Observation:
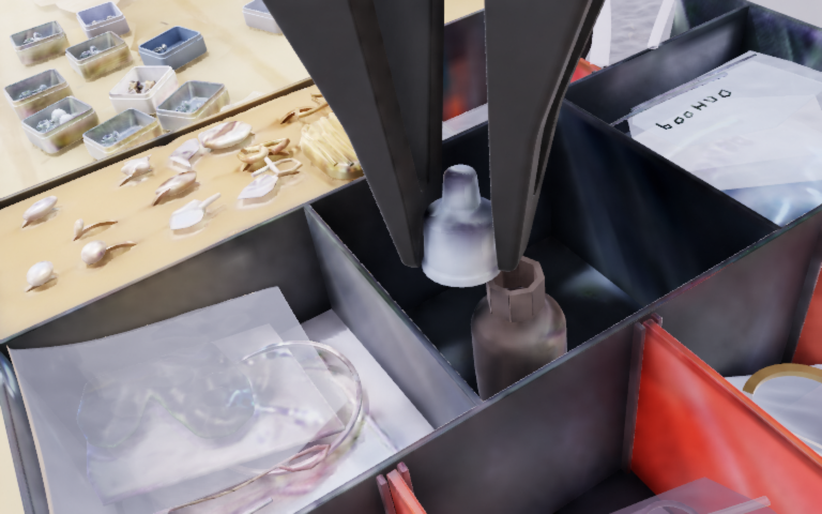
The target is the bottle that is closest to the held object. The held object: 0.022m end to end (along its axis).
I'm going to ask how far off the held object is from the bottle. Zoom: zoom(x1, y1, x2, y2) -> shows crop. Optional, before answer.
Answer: zoom(320, 150, 560, 390)
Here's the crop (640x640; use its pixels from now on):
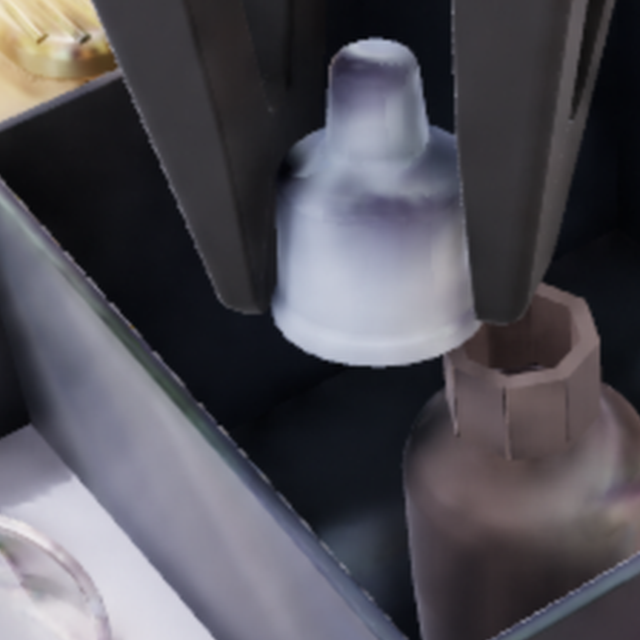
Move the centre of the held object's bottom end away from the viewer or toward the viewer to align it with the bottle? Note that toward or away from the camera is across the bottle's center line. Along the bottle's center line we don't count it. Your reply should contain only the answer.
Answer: Away
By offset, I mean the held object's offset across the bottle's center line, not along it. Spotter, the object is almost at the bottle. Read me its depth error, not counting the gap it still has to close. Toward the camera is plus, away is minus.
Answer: +2.8 mm
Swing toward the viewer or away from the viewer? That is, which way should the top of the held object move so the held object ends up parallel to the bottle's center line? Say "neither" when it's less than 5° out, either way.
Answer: Toward
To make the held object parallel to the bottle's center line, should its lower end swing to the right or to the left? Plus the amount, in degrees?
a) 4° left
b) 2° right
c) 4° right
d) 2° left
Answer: c
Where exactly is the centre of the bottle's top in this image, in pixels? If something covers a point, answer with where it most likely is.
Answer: (519, 333)
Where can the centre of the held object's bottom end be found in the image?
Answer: (378, 309)
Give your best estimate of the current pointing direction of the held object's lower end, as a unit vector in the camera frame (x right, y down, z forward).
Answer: [0.05, 0.86, 0.51]
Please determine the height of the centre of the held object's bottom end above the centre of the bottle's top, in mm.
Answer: 6.4
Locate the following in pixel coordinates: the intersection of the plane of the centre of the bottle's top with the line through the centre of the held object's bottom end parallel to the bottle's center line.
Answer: (384, 368)
